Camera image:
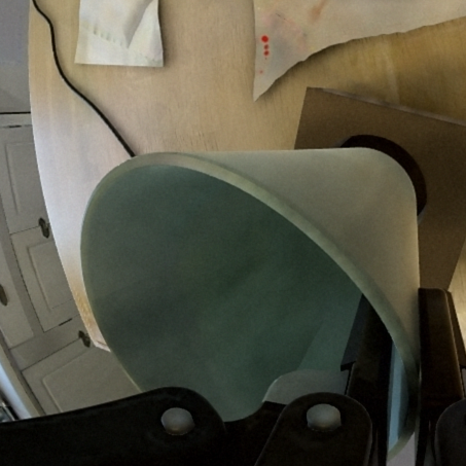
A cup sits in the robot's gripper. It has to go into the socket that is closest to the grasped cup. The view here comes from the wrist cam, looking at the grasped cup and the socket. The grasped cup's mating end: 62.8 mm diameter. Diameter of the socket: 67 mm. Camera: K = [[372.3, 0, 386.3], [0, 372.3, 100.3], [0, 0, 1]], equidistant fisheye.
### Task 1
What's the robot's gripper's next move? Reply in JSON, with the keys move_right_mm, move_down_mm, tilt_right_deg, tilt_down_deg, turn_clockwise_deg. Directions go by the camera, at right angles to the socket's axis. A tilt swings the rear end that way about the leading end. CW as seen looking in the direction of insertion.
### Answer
{"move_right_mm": -2.8, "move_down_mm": 2.0, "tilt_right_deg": 0, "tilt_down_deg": -1, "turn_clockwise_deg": 0}

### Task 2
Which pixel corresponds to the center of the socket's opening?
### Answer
x=366, y=194

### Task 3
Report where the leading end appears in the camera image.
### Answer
x=362, y=200

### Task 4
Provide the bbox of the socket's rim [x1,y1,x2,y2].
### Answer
[310, 134, 426, 249]

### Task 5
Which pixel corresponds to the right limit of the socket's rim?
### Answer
x=426, y=197

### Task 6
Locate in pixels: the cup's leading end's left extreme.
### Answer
x=312, y=196

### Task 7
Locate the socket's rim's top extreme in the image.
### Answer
x=365, y=134

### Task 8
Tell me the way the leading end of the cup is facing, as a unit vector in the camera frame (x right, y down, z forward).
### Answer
[0.19, -0.02, 0.98]

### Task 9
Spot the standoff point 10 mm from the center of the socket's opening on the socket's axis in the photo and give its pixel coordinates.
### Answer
x=361, y=199

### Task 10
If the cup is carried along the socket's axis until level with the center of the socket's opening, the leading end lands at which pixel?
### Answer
x=371, y=191
